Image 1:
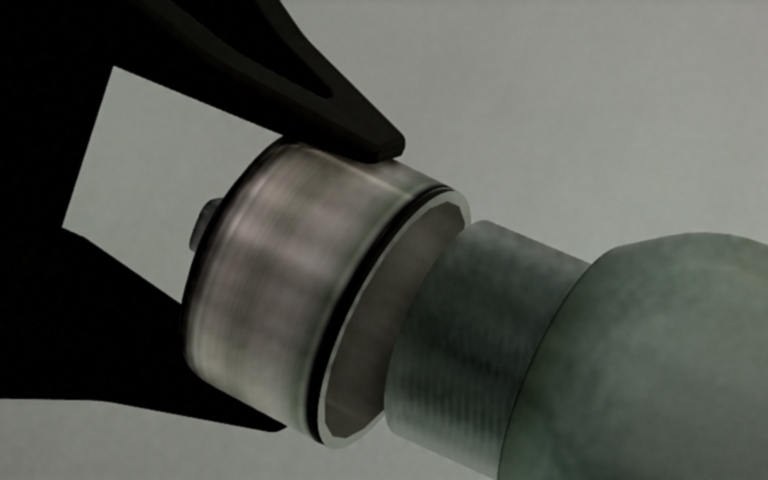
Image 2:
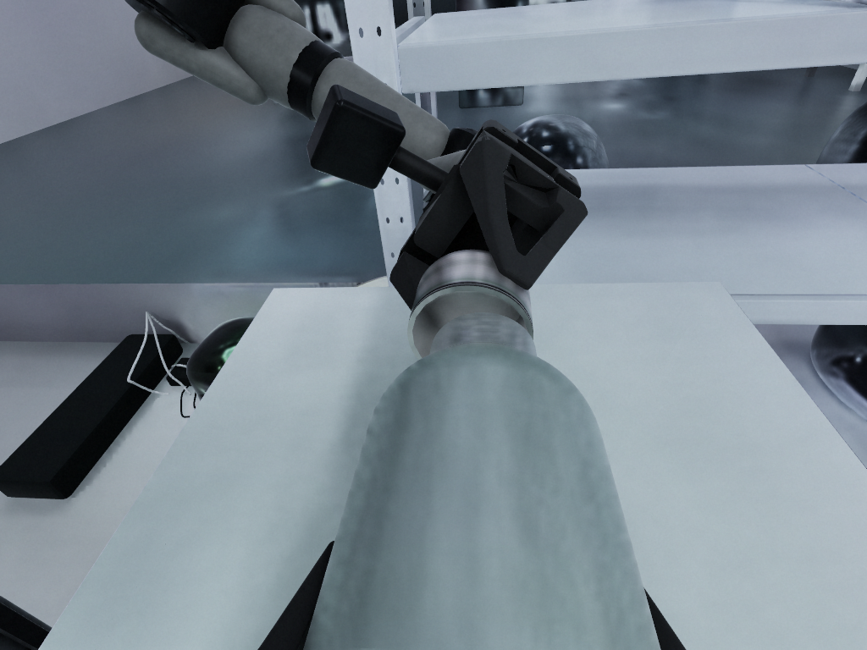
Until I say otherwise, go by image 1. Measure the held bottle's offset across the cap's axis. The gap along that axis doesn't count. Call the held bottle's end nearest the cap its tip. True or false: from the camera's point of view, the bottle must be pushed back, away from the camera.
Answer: False
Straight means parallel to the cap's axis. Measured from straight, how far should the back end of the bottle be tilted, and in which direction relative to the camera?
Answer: 3°, away from the camera
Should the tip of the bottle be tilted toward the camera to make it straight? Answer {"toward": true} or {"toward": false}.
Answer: {"toward": true}
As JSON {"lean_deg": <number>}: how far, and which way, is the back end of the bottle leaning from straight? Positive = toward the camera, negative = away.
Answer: {"lean_deg": 3}
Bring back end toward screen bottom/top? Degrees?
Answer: Toward screen bottom, 3°
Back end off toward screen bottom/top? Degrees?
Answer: Toward screen top, 3°
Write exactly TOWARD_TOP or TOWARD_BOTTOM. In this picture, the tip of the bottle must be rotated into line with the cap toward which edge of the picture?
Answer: TOWARD_TOP
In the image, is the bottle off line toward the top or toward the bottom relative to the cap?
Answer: Toward the top
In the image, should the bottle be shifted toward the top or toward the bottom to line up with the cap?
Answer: Toward the bottom
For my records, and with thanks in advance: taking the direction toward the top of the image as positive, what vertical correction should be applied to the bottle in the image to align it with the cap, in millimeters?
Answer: -2.7 mm
